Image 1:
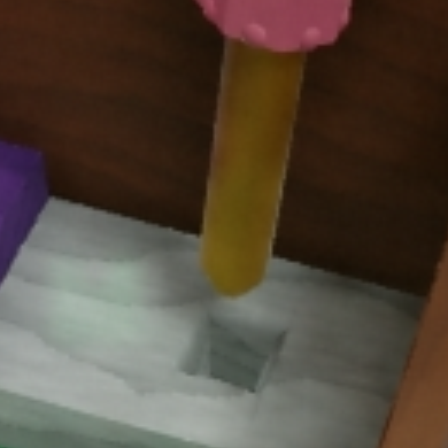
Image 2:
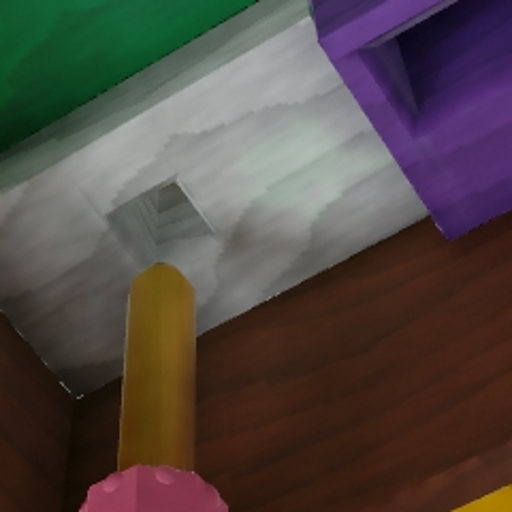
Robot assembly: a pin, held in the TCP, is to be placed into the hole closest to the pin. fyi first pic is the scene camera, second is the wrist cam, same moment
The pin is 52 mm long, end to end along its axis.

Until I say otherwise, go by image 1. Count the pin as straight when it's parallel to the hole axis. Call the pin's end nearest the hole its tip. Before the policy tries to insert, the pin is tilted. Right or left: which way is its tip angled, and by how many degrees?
Left, 6 degrees

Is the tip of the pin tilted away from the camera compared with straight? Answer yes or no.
no
